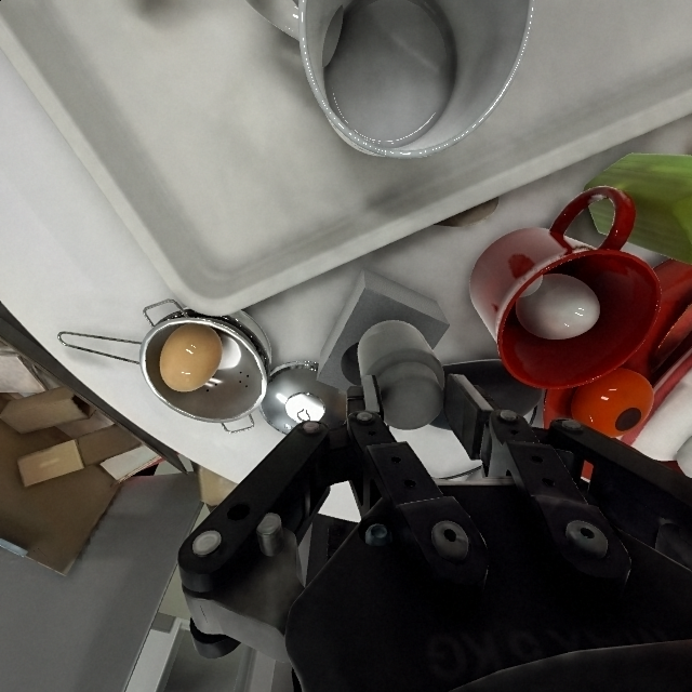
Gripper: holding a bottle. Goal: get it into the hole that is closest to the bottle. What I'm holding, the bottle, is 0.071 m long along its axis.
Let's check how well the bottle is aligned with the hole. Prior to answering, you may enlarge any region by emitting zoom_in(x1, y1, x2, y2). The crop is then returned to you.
zoom_in(180, 180, 470, 470)
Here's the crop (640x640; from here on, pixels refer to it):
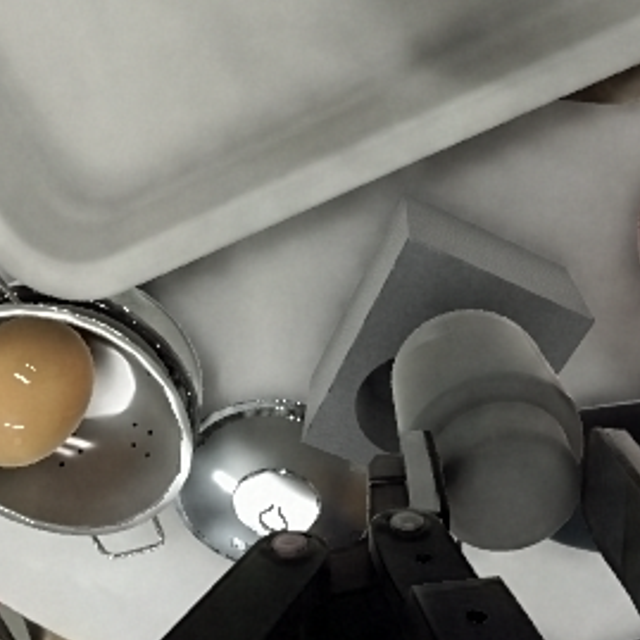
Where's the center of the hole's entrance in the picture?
(421, 407)
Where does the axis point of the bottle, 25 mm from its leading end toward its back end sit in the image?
(478, 406)
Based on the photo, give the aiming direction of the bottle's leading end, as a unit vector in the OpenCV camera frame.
[-0.01, -0.33, 0.94]
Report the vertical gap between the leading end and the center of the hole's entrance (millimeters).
20.8
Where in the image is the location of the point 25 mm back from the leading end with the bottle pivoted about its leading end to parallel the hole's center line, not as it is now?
(474, 421)
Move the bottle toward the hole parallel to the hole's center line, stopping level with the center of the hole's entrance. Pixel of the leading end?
(459, 342)
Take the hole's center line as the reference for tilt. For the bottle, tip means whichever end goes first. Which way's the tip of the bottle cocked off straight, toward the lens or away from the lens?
Away
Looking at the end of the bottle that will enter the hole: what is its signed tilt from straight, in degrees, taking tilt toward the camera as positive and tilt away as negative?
-10°
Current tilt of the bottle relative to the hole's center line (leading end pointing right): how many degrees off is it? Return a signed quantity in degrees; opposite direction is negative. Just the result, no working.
-3
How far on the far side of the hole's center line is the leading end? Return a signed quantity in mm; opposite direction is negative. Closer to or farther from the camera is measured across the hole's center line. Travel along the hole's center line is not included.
-22.8
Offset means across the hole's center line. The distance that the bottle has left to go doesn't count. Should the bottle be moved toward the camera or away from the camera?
away from the camera
